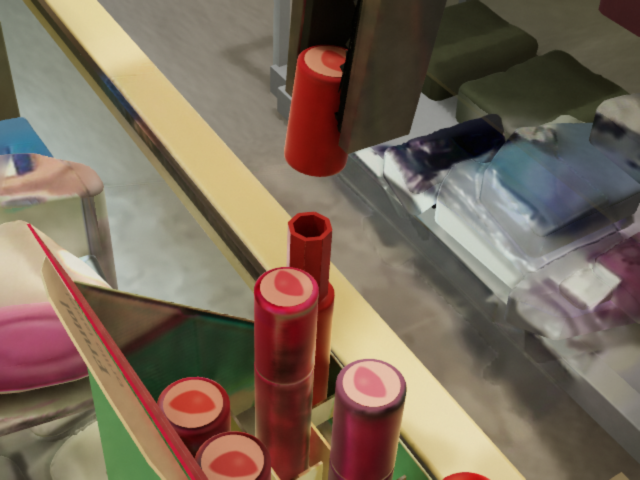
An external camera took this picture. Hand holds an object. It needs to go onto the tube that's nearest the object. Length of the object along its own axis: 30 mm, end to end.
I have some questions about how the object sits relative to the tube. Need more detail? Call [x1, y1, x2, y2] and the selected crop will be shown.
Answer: [200, 0, 450, 250]
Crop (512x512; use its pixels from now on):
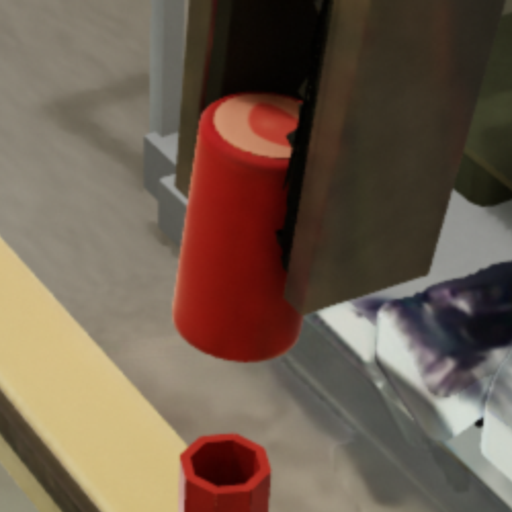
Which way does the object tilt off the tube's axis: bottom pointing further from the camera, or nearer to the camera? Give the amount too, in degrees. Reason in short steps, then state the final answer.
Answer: If it were straight, the object would be seen about 52° from end-on
It's seen about 53° from end-on
Its back end leans 53 - 52 = 1° further from the camera, so its bottom points nearer to the camera
Answer: 1° nearer
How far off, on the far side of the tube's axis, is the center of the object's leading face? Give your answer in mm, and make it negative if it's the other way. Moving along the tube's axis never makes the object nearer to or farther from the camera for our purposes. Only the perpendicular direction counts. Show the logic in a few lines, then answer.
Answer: Bottom at (235, 323), tube at (225, 462)
Gap along the axis ≈ 25.0 mm
Pushed straight on, it lands at (229, 465)
Its miss has a component of 2.0 px nearer to the camera
Scale that way ≈ 4.83 px/mm
Offset = 2.0 / 4.83 = 0.4 mm
Answer: -0.4
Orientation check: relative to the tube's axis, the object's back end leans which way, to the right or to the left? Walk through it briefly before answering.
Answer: Bottom at (235, 323)
30 mm back along its center line: (270, 126)
If it were straight, that would be at (245, 125)
The difference has a component of 25.4 px to the right
At about 8.34 px/mm, that's 25.4 / 8.34 = 3.0 mm
Its back end leans asin(3.0 / 30) = 6° that way, so its bottom points to the left
Answer: Right
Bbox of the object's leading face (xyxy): [171, 283, 299, 364]
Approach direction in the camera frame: [-0.04, 0.73, 0.68]
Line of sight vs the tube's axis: 48°
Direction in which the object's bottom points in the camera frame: [-0.14, 0.73, 0.67]
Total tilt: 6°
